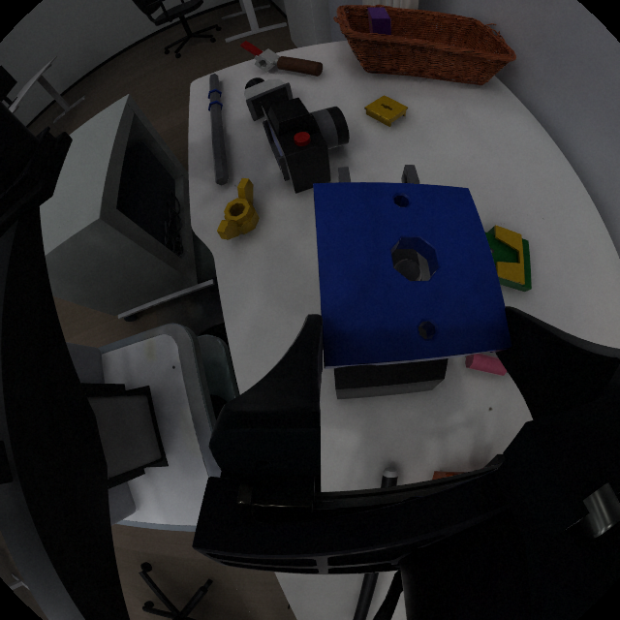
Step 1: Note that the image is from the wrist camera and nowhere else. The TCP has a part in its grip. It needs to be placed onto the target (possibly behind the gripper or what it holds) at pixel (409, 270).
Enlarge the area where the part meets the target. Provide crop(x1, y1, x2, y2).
crop(270, 120, 590, 440)
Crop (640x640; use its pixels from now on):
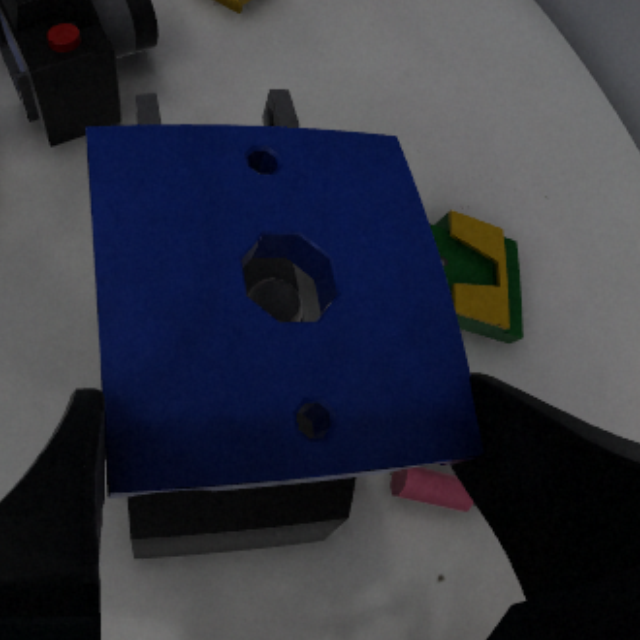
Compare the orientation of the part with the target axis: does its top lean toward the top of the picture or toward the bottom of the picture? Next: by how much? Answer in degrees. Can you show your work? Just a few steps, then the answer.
Bottom at (275, 298)
10 mm back along its center line: (287, 280)
If it were straight, that would be at (285, 282)
The difference has a component of 2.8 px toward the top of the picture
At about 4.07 px/mm, that's 2.8 / 4.07 = 0.7 mm
Its top leans asin(0.7 / 10) = 4° that way, so its bottom points toward the bottom of the picture
=> 4 deg up
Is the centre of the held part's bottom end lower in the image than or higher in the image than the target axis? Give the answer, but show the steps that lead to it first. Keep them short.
Bottom at (275, 298), target at (278, 300)
Gap along the axis ≈ 11.2 mm
Pushed straight on, it lands at (266, 313)
Its miss has a component of 12.9 px toward the bottom of the picture
Scale that way ≈ 3.58 px/mm
Offset = 12.9 / 3.58 = 3.6 mm
=> lower
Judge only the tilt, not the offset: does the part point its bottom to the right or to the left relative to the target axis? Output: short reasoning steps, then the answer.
Bottom at (275, 298)
10 mm back along its center line: (287, 280)
If it were straight, that would be at (285, 282)
The difference has a component of 3.2 px to the right
At about 4.14 px/mm, that's 3.2 / 4.14 = 0.8 mm
Its top leans asin(0.8 / 10) = 5° that way, so its bottom points to the left
=> left
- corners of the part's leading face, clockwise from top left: (86, 155), (381, 160), (457, 463), (107, 498)
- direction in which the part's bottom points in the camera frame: [0.03, 0.28, 0.96]
